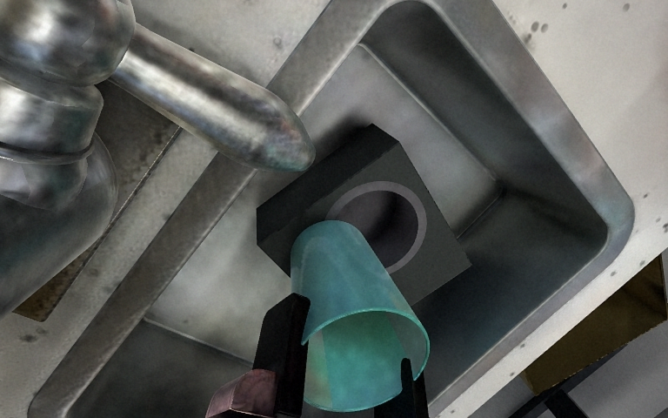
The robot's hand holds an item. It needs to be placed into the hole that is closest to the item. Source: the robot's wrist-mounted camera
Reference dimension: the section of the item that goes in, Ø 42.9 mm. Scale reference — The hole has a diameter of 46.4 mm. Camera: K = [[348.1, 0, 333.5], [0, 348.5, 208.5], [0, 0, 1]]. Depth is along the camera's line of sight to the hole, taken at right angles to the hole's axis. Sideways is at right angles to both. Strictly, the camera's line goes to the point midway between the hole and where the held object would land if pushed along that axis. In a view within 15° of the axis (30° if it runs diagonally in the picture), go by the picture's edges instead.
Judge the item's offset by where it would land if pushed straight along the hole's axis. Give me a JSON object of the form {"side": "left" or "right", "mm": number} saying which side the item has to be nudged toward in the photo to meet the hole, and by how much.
{"side": "right", "mm": 25.1}

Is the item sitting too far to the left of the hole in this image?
Yes

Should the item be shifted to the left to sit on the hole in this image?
No
